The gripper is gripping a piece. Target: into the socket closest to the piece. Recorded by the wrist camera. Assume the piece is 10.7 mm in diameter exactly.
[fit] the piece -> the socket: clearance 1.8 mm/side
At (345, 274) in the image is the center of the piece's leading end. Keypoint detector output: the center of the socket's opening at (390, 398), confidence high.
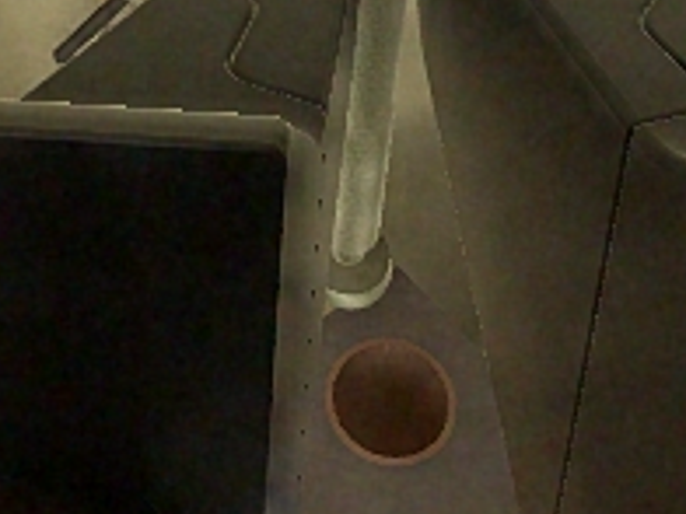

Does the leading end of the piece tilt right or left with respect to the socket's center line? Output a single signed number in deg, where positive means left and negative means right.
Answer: 5
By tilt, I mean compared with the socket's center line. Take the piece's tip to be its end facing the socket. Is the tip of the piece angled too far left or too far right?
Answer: Too far left
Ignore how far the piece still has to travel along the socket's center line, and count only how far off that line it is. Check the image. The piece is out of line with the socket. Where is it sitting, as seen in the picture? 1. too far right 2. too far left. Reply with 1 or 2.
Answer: 2
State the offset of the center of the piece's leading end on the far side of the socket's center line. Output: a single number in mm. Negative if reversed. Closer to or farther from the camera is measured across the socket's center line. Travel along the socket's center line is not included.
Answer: 2
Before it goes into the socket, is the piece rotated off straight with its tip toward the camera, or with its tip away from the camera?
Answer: It's rotated with its tip away from the camera.
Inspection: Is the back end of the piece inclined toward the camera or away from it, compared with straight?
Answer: The back end is inclined 7° toward the camera.
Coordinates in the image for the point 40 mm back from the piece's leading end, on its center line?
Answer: (372, 29)
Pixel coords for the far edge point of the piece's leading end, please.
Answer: (346, 235)
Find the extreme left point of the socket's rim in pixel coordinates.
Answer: (332, 394)
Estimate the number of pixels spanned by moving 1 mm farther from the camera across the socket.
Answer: 7.9
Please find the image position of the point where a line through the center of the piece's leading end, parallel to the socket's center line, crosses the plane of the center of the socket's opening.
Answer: (346, 378)
